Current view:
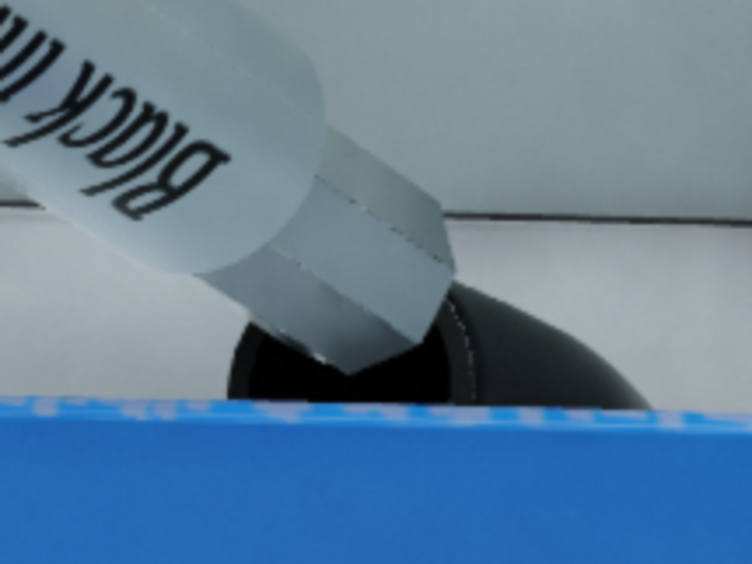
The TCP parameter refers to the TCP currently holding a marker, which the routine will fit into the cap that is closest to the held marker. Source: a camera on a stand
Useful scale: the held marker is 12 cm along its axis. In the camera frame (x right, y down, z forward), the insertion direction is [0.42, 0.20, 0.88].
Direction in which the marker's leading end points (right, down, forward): [0.43, 0.31, 0.85]
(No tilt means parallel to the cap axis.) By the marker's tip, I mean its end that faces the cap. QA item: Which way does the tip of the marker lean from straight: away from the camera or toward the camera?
The tip leans 3.4° toward the camera.
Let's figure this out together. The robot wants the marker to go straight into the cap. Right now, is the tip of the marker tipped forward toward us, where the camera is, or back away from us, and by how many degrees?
Forward toward us, 3.4 degrees.
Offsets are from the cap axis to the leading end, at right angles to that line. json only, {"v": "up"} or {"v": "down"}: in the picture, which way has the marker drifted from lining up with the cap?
{"v": "up"}
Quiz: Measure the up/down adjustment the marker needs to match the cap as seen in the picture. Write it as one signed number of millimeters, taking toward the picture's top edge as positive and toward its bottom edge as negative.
-9 mm
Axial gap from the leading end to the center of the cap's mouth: 4 mm
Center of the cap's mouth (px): (348, 389)
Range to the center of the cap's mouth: 57.0 cm
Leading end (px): (363, 273)
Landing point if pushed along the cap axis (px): (386, 283)
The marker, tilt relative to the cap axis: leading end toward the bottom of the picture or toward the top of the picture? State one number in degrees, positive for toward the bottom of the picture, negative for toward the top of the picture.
6.0
